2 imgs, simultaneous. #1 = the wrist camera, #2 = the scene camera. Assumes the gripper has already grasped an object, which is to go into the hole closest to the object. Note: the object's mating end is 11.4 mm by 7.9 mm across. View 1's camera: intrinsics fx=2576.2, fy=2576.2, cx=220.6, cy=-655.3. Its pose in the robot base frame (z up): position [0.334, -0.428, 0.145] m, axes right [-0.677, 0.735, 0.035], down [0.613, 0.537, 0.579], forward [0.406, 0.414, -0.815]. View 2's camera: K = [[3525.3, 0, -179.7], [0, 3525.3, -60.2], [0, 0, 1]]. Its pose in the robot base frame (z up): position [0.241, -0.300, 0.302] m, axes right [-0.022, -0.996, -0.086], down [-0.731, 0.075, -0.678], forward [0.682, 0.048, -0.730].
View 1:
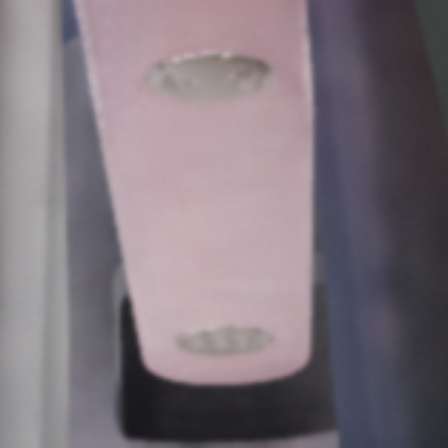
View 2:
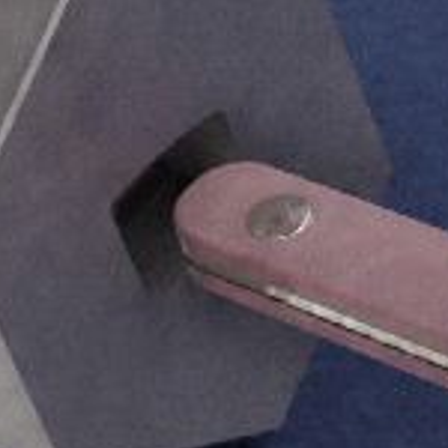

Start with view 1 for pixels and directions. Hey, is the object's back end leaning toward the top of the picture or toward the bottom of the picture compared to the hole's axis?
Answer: up
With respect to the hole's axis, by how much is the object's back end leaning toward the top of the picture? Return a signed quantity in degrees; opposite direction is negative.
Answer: 7
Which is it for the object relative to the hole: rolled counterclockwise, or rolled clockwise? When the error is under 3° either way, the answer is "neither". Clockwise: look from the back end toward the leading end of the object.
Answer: neither
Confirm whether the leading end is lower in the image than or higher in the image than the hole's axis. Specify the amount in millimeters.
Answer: 0.7 mm higher
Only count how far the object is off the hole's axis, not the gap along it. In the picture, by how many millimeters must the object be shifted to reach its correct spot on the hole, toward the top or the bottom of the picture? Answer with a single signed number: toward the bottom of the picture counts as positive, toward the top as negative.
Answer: +0.7 mm
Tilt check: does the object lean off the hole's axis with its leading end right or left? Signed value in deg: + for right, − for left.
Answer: 1
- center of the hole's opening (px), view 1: (230, 344)
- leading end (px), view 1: (227, 331)
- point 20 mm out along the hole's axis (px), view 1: (229, 295)
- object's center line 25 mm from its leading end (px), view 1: (216, 215)
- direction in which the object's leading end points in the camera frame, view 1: [0.03, 0.59, 0.80]
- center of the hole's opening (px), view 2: (186, 204)
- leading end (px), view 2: (197, 211)
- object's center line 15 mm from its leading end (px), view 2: (318, 258)
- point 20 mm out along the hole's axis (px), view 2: (338, 249)
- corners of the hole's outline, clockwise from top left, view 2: (106, 202), (219, 101), (262, 206), (152, 308)
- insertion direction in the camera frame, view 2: [-0.60, -0.14, 0.78]
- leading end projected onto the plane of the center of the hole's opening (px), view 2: (189, 209)
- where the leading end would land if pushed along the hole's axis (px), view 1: (227, 333)
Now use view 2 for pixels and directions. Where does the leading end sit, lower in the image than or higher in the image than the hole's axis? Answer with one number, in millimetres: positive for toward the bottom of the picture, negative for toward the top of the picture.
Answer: 0.4
